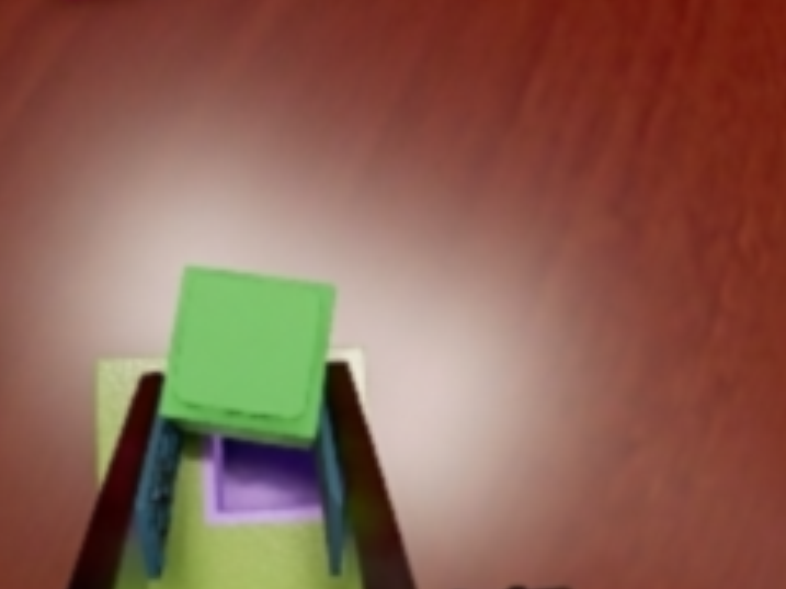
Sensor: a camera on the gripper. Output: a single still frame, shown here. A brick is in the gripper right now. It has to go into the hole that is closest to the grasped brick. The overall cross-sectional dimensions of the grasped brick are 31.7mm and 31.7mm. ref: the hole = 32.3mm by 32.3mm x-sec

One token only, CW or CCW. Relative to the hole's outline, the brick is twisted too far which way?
CW
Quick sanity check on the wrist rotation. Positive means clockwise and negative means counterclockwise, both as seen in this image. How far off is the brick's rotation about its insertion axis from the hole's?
11°
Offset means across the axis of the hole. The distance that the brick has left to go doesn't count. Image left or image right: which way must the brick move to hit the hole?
Image right
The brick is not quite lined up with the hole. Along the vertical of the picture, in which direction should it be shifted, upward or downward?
Downward
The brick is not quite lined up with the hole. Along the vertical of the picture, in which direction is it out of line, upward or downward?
Upward
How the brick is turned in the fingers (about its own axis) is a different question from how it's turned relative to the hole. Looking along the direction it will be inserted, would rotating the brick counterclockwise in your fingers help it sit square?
Yes
